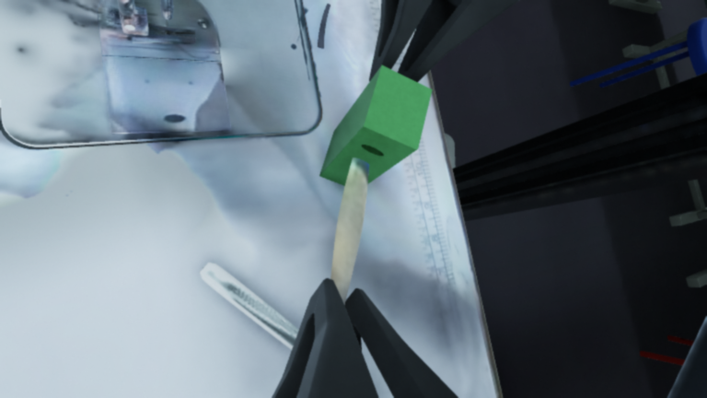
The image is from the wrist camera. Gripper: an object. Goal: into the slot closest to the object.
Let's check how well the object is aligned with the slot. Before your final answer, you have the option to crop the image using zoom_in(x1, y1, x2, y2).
zoom_in(320, 100, 460, 240)
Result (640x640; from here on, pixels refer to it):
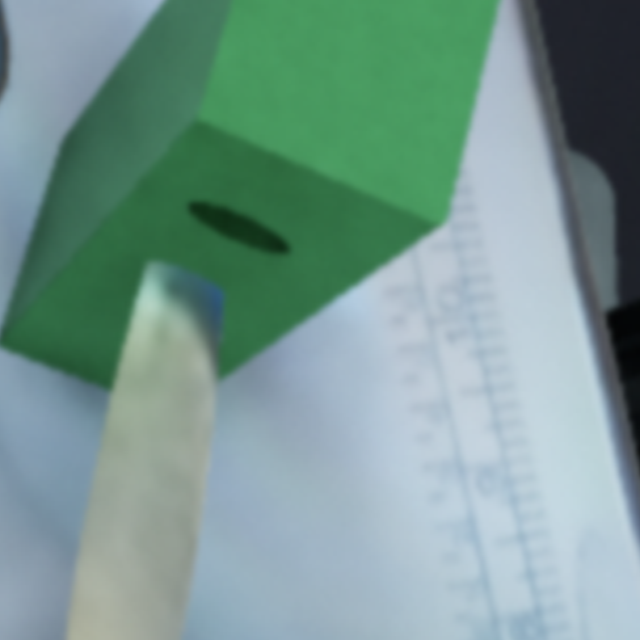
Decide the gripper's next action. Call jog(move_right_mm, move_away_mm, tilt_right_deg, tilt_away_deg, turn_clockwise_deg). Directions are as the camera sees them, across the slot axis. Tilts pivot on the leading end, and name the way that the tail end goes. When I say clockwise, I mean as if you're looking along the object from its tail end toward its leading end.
jog(4.1, 4.1, -5, 12, 0)
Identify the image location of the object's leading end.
(186, 281)
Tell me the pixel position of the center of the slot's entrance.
(239, 228)
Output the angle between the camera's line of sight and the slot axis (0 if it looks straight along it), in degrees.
64
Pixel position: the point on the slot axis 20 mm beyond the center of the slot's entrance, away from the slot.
(194, 385)
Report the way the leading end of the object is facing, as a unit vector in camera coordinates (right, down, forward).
[0.15, -0.85, 0.50]
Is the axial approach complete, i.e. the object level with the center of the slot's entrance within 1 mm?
No
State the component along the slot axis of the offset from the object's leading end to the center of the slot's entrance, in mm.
10.1
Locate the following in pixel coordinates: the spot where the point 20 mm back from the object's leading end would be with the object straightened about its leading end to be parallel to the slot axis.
(138, 446)
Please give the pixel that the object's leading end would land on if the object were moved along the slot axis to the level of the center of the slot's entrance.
(209, 202)
